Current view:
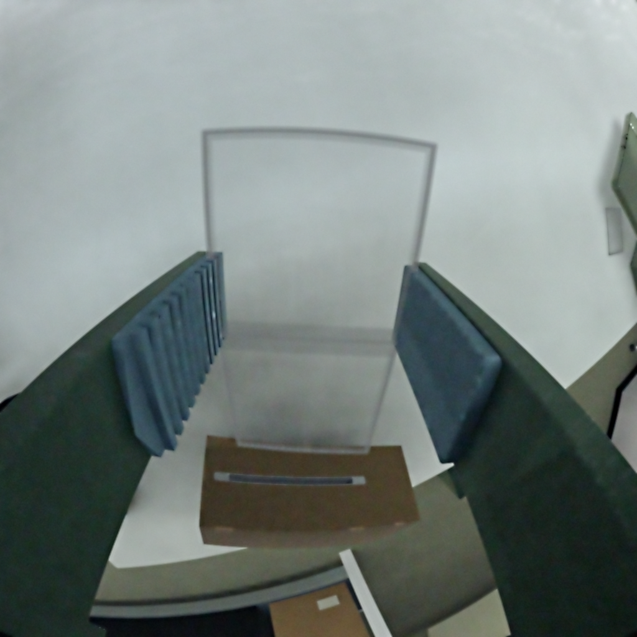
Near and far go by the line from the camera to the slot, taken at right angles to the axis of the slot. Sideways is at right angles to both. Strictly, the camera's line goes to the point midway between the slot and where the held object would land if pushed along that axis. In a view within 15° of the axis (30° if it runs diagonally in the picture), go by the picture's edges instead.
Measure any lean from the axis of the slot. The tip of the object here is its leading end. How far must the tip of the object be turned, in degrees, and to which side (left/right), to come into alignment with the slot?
15 degrees, left

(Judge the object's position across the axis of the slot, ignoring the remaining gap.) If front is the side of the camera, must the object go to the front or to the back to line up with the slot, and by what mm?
To the front, 7.1 mm.

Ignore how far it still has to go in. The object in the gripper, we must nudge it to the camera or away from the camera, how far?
To the camera, 7.1 mm.

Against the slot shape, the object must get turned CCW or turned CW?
CCW

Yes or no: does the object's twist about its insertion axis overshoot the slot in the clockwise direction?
Yes
